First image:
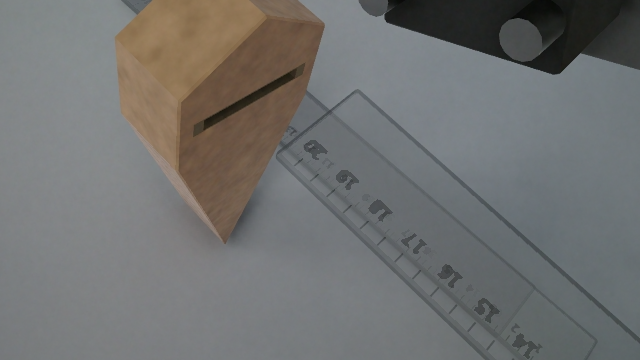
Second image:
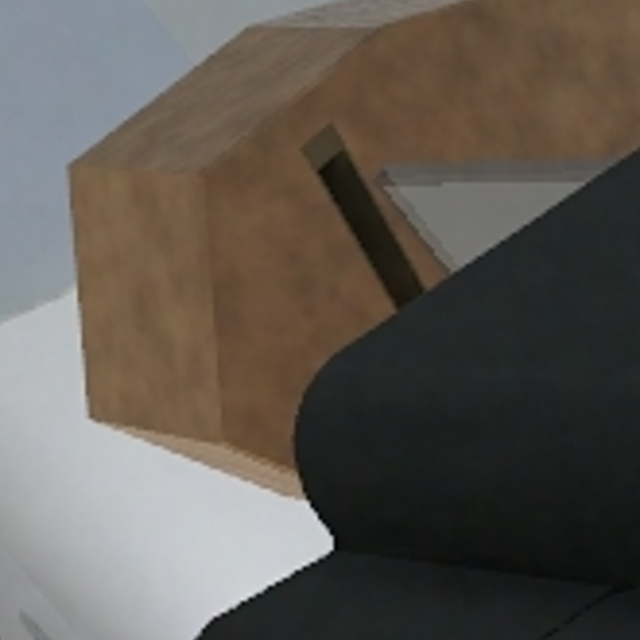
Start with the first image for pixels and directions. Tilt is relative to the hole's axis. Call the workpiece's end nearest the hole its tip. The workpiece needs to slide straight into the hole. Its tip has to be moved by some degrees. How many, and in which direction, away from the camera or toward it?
4 degrees, away from the camera.
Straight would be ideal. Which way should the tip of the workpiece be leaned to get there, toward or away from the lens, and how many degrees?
Away from the lens, 4°
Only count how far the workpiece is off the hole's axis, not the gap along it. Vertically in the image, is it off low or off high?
High
